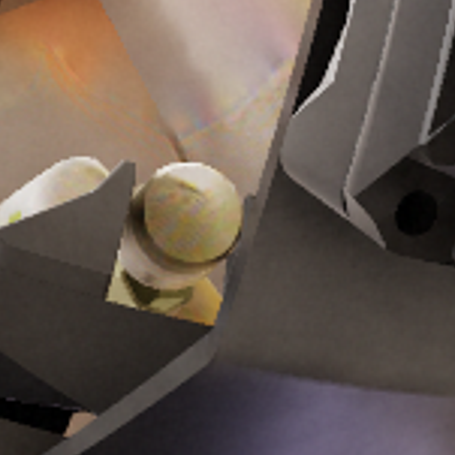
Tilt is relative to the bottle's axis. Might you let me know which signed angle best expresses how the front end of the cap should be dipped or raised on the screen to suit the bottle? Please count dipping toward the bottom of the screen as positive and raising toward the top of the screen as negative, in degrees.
-6.5°

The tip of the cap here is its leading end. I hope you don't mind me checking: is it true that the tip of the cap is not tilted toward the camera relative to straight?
Yes

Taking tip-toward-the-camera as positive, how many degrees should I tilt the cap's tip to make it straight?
10.5 degrees

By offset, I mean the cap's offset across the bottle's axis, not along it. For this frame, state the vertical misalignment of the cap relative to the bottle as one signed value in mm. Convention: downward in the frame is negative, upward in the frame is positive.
+10.4 mm

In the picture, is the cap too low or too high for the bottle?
It's too high in the picture.

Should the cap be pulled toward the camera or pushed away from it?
pushed
